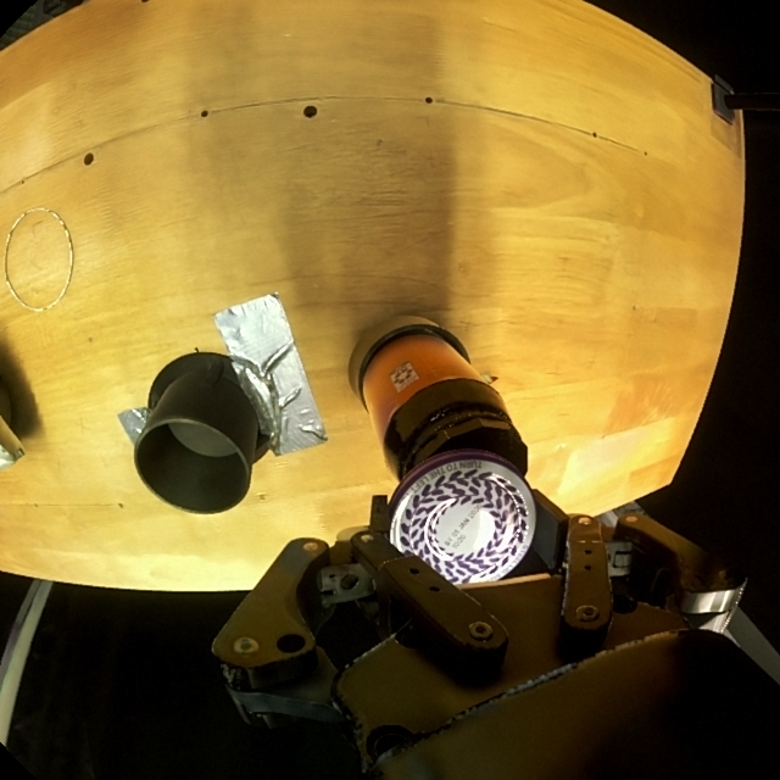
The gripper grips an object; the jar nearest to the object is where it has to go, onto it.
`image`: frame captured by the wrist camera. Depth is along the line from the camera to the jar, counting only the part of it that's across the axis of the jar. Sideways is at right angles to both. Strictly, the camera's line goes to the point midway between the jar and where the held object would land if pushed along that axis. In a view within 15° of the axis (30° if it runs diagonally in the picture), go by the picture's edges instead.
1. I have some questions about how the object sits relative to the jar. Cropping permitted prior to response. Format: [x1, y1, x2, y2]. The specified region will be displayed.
[330, 350, 600, 620]
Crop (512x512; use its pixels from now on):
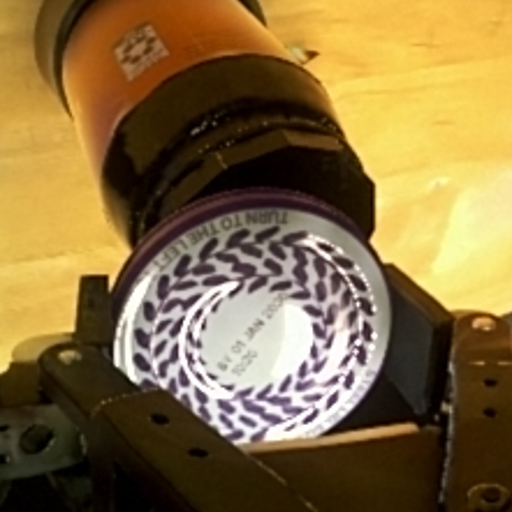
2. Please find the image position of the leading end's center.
(249, 326)
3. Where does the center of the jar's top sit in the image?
(271, 248)
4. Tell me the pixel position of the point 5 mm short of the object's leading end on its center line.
(253, 335)
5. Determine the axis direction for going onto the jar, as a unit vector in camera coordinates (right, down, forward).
[-0.20, -0.44, 0.87]
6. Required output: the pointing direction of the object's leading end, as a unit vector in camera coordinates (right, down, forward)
[-0.02, -0.08, 1.00]
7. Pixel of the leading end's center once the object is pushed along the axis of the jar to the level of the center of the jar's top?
(227, 280)
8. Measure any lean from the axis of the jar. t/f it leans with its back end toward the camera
true
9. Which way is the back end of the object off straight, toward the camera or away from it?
Toward the camera, by 25°.
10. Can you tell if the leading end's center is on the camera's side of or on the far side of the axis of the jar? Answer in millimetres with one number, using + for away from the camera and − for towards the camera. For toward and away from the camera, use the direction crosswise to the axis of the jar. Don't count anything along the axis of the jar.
3
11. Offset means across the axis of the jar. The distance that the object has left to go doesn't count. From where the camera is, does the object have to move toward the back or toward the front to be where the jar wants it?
front
